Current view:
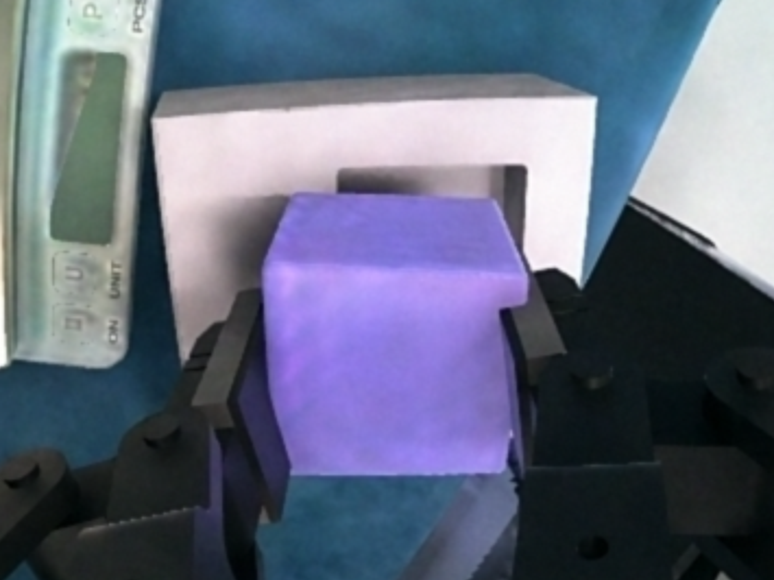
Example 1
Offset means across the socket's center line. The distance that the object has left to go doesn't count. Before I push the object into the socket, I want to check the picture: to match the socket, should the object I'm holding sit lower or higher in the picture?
higher

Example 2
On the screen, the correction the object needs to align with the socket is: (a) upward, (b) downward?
(a) upward

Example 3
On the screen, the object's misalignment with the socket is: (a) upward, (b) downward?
(b) downward

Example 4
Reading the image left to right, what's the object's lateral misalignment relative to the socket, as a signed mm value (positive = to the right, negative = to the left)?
-9.5 mm

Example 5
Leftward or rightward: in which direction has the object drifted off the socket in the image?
Leftward

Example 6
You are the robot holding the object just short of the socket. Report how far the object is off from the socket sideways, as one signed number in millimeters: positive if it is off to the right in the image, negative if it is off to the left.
-9.5 mm

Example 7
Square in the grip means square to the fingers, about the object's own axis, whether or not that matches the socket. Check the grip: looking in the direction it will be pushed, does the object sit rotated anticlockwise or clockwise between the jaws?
It sits rotated clockwise between the jaws.

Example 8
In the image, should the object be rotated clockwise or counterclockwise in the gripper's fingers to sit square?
counterclockwise

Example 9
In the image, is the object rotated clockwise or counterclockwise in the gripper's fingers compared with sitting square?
clockwise

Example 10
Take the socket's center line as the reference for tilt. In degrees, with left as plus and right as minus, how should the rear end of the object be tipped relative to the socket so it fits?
-13°

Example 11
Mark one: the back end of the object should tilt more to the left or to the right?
right

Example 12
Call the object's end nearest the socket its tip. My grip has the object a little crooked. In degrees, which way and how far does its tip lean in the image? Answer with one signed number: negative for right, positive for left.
-13°
